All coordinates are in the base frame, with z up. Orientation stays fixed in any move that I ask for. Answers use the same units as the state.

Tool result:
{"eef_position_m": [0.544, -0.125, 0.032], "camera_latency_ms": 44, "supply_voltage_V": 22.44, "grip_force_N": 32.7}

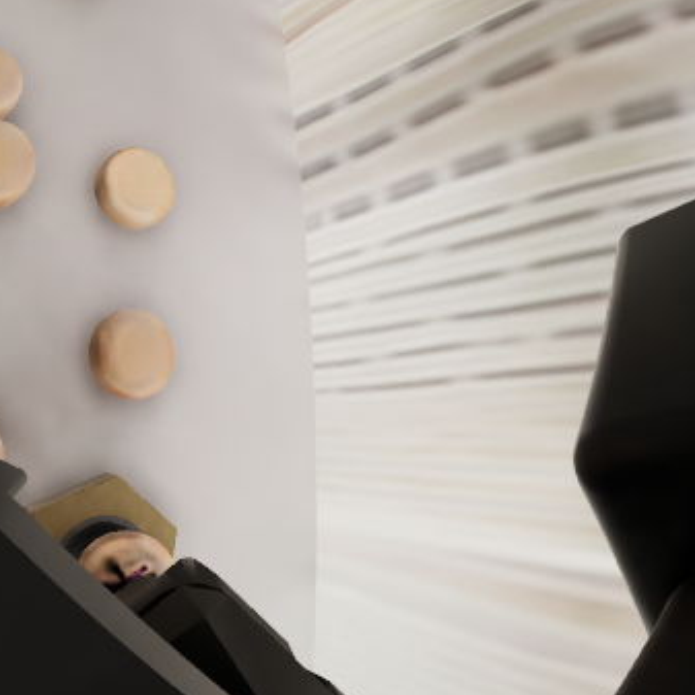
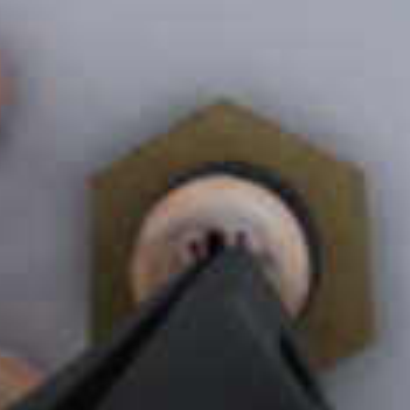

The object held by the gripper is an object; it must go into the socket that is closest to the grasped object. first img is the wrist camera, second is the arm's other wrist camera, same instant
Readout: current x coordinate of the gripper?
0.544
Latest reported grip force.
32.7 N
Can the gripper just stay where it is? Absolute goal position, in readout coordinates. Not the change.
[0.544, -0.125, 0.032]
